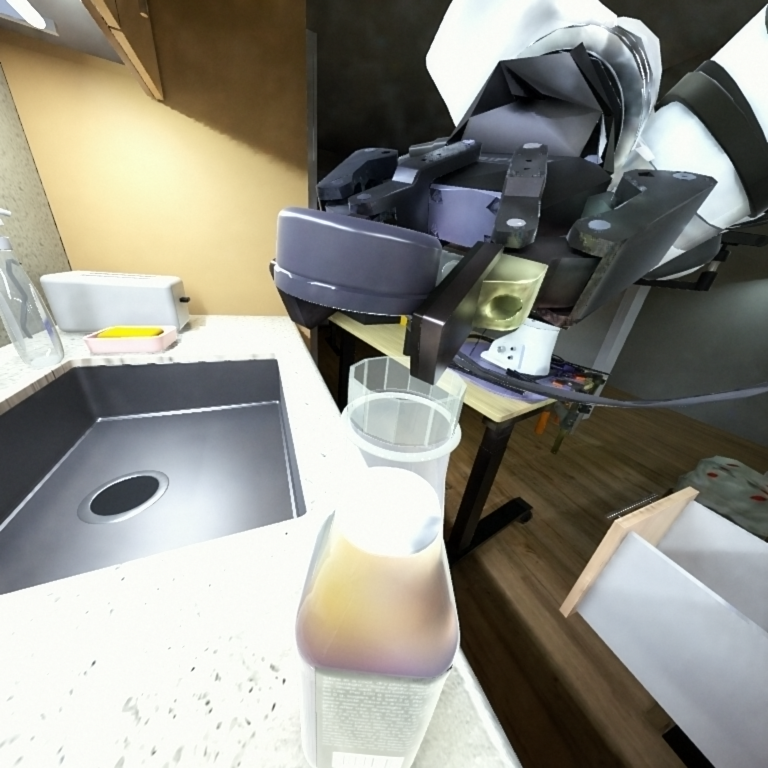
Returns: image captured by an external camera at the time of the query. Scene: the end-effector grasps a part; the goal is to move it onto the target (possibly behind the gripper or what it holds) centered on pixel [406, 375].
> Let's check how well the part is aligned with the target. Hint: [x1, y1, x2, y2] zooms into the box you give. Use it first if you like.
[210, 70, 630, 490]
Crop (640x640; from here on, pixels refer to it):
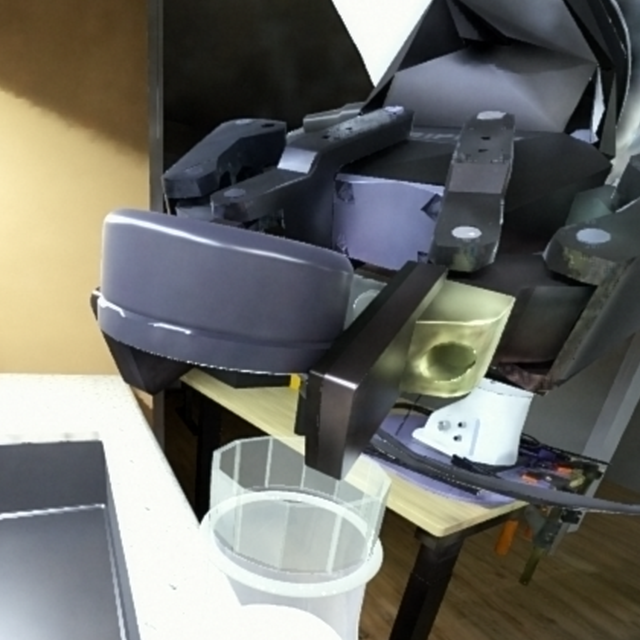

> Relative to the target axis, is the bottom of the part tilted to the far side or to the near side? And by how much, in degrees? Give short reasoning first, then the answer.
If it were straight, the part would be seen about 84° from end-on
It's seen about 80° from end-on
Its upper end leans 84 - 80 = 4° to the near side, so its bottom points to the far side
Final answer: far side, 4°

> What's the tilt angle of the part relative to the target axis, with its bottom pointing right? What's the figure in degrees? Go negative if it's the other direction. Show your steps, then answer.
Bottom at [224, 339]
10 mm back along its center line: [232, 276]
If it were straight, that would be at [228, 275]
The difference has a component of 4.9 px right
At about 6.2 px/mm, that's 4.9 / 6.2 = 0.8 mm
Its upper end leans asin(0.8 / 10) = 5° that way, so its bottom points left
Final answer: -5
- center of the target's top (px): [299, 465]
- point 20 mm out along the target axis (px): [314, 361]
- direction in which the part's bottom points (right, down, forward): [-0.17, 0.87, 0.46]
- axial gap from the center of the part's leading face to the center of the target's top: 22.1 mm
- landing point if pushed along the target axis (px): [218, 458]
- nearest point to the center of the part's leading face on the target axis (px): [316, 349]
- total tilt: 6°
